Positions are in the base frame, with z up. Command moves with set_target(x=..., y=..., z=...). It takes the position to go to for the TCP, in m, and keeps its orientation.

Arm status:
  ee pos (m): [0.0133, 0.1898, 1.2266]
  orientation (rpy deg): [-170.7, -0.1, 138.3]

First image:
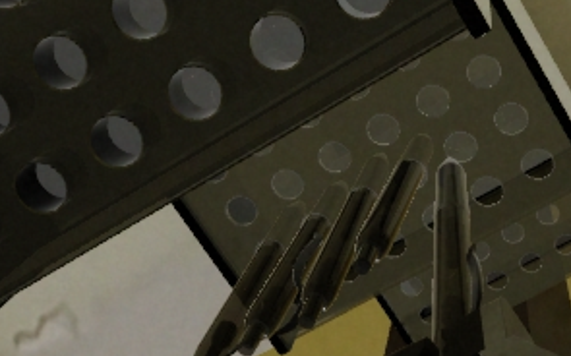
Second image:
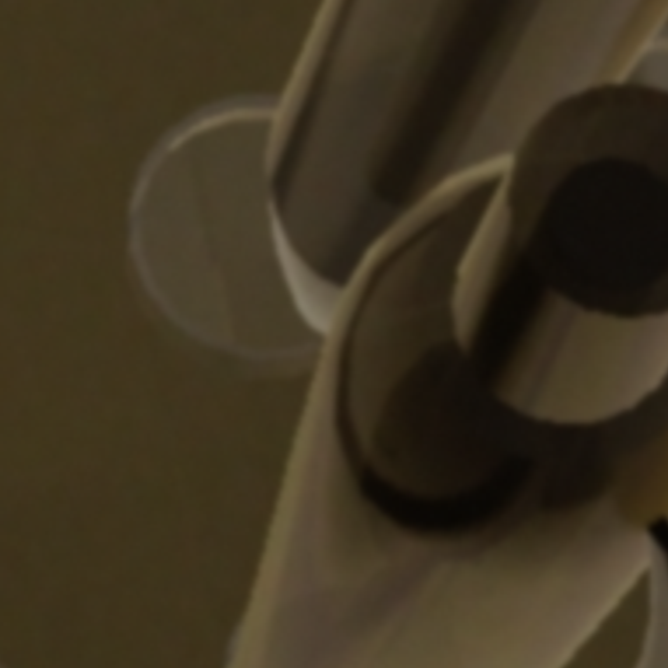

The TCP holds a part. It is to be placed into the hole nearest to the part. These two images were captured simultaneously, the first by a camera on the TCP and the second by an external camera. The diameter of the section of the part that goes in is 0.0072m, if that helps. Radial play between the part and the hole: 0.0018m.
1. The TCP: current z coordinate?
1.2266 m
